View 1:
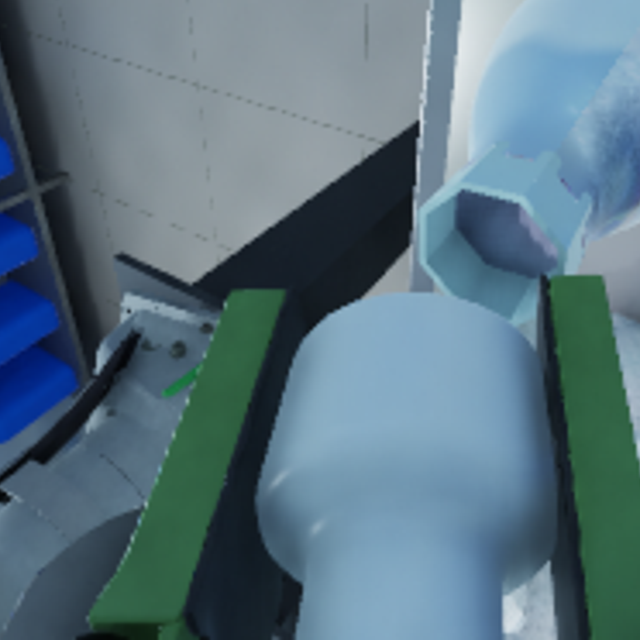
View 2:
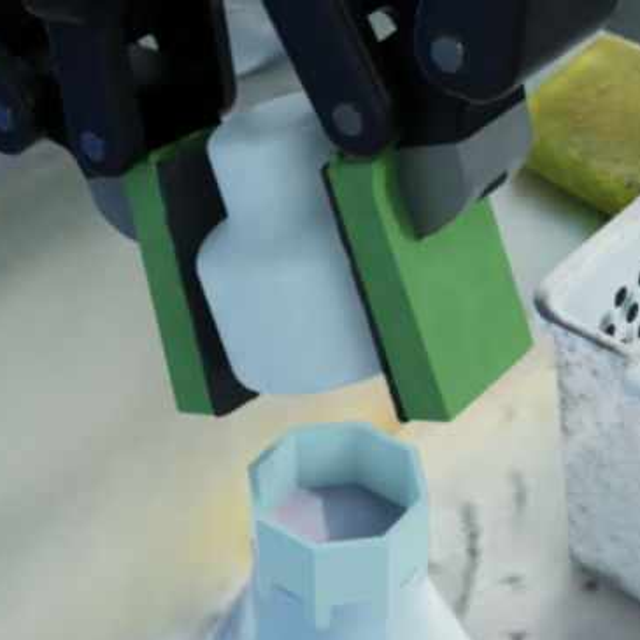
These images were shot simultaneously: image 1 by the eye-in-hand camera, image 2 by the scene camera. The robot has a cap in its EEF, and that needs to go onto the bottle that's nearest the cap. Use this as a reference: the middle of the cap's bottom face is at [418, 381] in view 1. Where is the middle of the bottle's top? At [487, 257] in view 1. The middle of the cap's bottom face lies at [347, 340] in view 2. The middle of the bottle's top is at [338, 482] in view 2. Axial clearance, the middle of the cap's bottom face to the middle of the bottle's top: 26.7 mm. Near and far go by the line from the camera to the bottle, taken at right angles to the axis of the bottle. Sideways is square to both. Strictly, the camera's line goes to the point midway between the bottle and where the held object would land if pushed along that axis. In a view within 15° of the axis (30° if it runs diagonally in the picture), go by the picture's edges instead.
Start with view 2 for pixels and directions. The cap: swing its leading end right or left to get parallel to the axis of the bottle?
left
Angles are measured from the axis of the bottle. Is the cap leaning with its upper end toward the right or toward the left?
Its upper end is leaning toward the left.
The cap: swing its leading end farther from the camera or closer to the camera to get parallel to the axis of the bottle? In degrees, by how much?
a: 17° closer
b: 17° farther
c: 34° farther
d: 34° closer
b
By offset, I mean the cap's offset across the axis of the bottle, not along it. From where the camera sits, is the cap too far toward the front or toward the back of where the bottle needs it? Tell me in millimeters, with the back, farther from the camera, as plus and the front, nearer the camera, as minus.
+3.2 mm
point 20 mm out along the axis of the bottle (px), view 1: [435, 330]
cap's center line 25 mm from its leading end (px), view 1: [404, 586]
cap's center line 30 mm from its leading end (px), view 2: [280, 156]
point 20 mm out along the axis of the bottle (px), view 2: [337, 388]
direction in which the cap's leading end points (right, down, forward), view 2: [0.35, 0.85, 0.40]
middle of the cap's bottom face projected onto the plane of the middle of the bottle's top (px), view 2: [347, 467]
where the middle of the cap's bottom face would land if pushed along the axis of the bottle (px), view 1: [490, 274]
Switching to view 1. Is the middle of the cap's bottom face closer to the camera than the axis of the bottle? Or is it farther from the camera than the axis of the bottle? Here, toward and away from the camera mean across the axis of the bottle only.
farther
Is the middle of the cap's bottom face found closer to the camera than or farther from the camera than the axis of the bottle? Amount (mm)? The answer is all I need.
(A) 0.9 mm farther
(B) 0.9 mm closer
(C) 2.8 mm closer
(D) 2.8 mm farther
D
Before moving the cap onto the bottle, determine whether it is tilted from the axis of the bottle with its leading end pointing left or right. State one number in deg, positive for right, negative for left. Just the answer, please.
-23
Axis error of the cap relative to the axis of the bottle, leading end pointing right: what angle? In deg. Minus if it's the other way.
-23
